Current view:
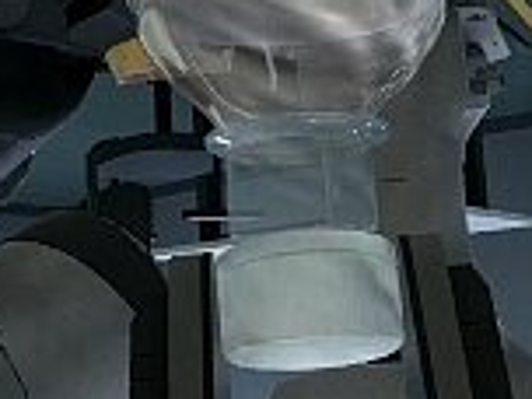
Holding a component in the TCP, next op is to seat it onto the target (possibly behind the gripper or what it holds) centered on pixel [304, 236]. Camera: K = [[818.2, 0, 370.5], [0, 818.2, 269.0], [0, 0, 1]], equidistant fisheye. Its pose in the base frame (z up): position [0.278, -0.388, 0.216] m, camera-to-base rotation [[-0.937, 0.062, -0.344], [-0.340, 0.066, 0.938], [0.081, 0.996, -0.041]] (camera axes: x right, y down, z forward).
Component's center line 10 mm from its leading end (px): [310, 317]

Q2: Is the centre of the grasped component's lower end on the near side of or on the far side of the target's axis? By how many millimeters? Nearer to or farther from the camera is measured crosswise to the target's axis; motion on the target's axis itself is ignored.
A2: Can't tell exactly from this view: probably between 13.0 mm to the near side and 14.0 mm to the far side. A closer look or another angle would help.
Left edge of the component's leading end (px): [214, 266]

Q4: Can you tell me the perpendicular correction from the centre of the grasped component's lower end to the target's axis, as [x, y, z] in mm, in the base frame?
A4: [0.0, -0.4, 0.0]
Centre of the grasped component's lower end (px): [305, 259]
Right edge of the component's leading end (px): [396, 252]

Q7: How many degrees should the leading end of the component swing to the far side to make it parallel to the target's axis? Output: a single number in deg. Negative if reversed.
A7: -14

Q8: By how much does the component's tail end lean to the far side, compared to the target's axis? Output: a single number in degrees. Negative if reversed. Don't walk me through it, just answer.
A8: -14

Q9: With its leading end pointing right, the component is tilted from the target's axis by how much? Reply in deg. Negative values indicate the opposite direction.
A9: 0
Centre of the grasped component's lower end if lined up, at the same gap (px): [306, 259]
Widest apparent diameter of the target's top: 149 px
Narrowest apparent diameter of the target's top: 13 px
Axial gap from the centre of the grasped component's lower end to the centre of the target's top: 3.9 mm
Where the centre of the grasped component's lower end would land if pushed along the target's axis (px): [303, 236]

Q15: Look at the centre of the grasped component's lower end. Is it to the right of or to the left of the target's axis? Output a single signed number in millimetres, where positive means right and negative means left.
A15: -0.1
